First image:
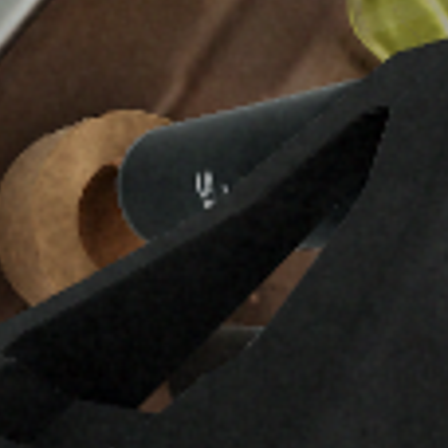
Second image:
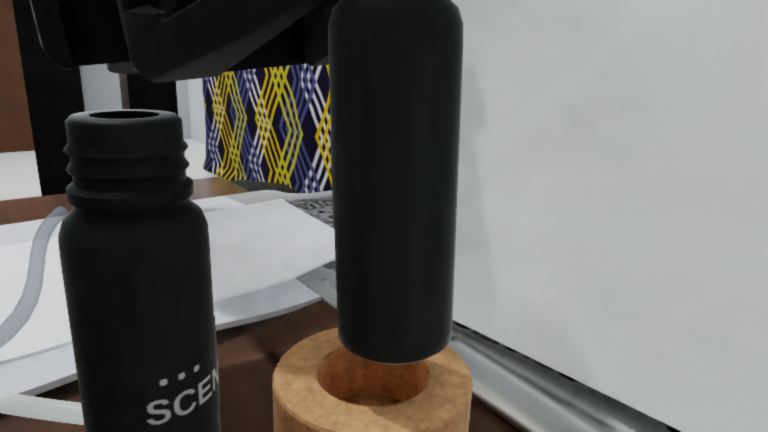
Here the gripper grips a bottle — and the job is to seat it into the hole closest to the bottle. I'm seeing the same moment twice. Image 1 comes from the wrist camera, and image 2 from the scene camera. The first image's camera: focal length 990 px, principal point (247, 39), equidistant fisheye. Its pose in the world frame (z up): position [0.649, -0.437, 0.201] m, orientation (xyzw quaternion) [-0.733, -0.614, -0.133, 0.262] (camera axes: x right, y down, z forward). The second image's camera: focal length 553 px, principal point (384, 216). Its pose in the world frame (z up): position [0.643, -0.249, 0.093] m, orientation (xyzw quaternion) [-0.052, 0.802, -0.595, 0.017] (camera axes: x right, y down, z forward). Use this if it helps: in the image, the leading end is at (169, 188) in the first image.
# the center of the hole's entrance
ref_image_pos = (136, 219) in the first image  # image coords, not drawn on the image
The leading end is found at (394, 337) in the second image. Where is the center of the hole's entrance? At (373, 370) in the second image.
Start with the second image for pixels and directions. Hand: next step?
Tilt the bottle's tail end 2° right, pivoting on its leading end. Move the bottle 4.4 mm left and 3.6 mm farther from the camera. Then slide it straight in.
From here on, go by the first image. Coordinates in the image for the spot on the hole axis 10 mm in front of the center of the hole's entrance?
(158, 216)
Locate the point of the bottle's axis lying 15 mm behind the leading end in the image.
(210, 183)
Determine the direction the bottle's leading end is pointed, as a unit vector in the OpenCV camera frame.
[-0.55, 0.19, 0.82]
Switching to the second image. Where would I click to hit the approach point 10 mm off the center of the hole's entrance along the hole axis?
(374, 330)
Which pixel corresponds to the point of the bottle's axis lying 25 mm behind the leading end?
(394, 224)
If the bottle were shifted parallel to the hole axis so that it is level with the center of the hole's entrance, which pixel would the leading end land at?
(392, 381)
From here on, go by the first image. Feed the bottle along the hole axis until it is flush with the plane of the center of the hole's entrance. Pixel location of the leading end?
(145, 193)
